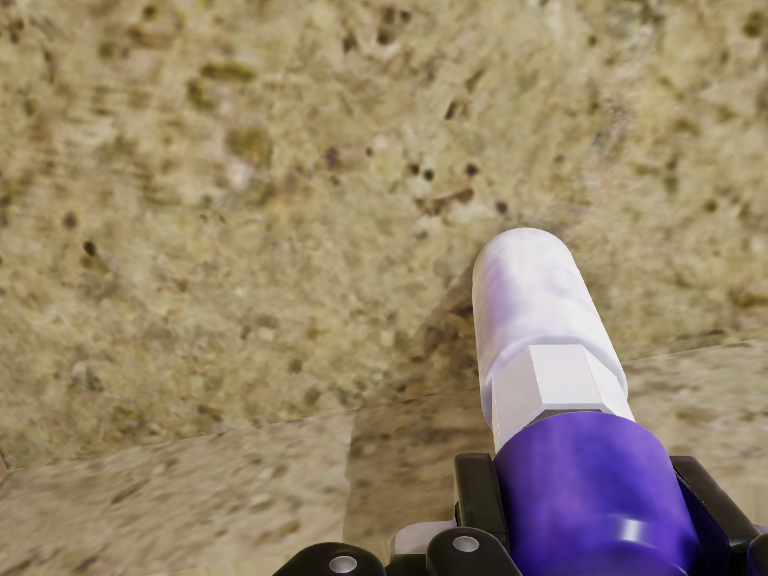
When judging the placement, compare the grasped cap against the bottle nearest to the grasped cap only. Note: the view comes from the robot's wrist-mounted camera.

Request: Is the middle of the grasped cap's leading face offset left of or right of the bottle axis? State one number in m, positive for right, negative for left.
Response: 0.000

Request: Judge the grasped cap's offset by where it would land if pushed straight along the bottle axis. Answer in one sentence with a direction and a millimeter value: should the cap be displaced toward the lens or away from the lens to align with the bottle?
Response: It should be displaced 2 mm away from the lens.

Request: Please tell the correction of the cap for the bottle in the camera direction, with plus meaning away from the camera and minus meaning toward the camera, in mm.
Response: +2 mm

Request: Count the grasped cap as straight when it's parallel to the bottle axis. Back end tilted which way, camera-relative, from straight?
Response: Away from the camera.

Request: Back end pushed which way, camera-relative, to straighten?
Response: Toward the camera.
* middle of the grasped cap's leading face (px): (576, 475)
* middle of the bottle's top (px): (570, 463)
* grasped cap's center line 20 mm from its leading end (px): (595, 557)
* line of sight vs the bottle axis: 35°
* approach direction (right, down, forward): [0.07, -0.37, 0.92]
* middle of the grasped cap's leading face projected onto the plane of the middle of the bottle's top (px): (571, 455)
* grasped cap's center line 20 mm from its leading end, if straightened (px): (594, 542)
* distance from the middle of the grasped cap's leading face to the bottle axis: 0.002 m
